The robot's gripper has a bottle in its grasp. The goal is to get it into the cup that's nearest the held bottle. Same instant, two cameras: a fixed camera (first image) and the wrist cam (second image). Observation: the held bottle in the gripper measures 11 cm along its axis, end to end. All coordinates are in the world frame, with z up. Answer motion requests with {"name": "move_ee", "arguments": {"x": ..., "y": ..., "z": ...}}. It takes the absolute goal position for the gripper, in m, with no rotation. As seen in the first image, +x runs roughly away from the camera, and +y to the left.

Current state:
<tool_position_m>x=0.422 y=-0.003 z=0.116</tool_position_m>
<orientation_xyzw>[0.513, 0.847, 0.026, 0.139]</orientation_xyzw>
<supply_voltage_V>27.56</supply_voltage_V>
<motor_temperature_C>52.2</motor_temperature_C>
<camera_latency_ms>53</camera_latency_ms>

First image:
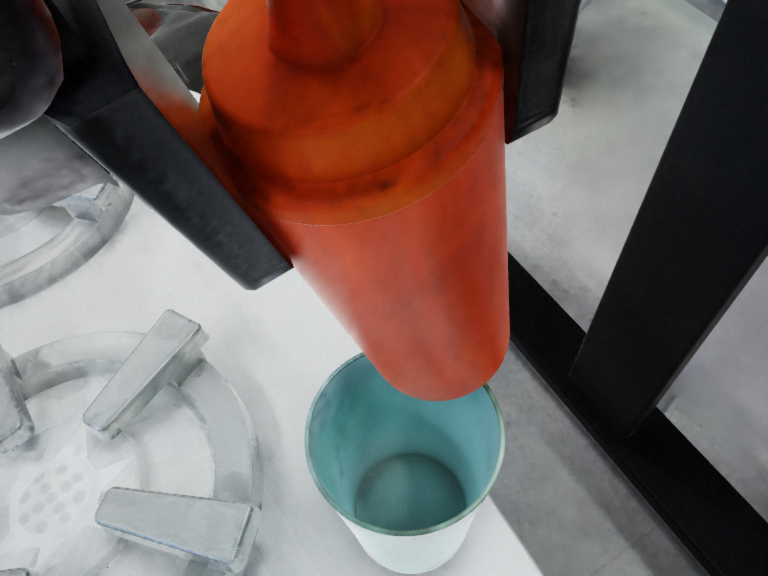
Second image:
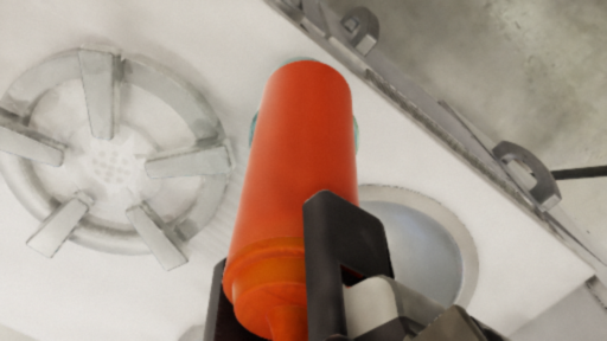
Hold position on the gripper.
{"name": "move_ee", "arguments": {"x": 0.422, "y": -0.003, "z": 0.116}}
